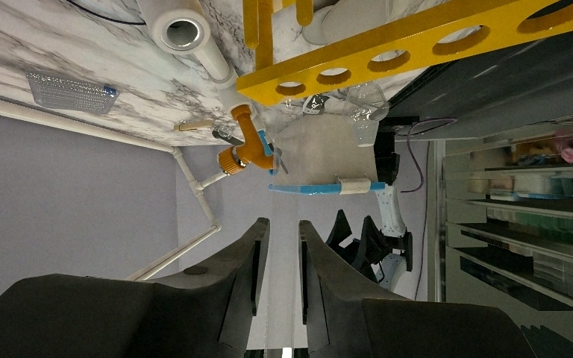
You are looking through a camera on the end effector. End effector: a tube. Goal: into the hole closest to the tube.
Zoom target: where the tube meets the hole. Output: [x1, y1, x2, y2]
[230, 70, 360, 200]
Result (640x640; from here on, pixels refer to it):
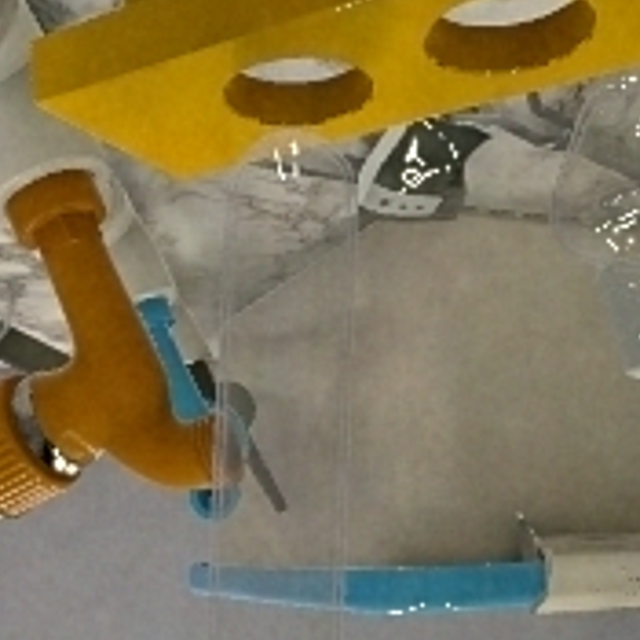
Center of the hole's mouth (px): (298,94)
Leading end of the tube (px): (295,137)
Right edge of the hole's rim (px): (373,91)
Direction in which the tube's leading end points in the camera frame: [0.04, -1.00, 0.09]
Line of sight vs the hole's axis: 66°
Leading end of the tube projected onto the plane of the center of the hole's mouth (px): (293,96)

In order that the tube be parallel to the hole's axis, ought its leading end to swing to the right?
No

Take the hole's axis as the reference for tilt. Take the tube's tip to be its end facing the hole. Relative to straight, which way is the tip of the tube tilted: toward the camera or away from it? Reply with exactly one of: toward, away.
away

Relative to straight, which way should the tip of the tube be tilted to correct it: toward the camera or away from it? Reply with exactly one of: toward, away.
toward
